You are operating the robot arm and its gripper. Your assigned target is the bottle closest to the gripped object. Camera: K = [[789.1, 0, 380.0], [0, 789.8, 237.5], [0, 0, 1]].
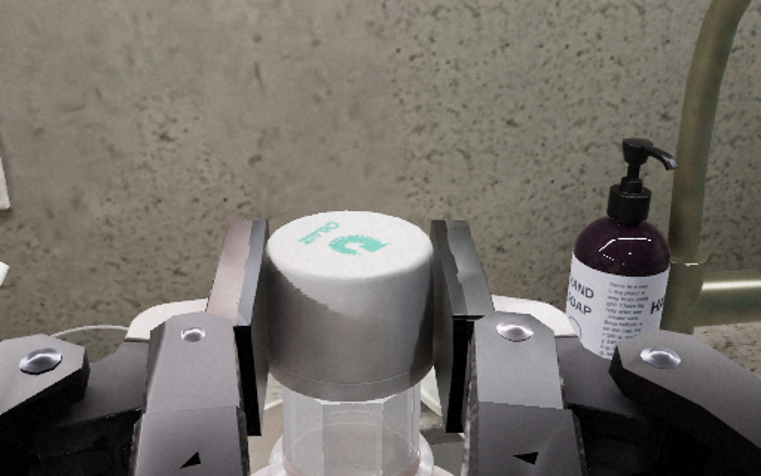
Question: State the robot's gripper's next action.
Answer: Move the gripped object 2 mm to the near side. Then guide it straight on.
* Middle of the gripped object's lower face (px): (349, 351)
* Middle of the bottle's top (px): (351, 363)
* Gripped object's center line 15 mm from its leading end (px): (349, 281)
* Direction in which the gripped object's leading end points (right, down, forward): [-0.01, 0.91, 0.42]
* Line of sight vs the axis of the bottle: 57°
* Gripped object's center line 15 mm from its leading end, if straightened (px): (349, 281)
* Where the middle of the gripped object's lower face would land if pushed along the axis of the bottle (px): (349, 356)
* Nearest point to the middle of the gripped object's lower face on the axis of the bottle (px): (351, 358)
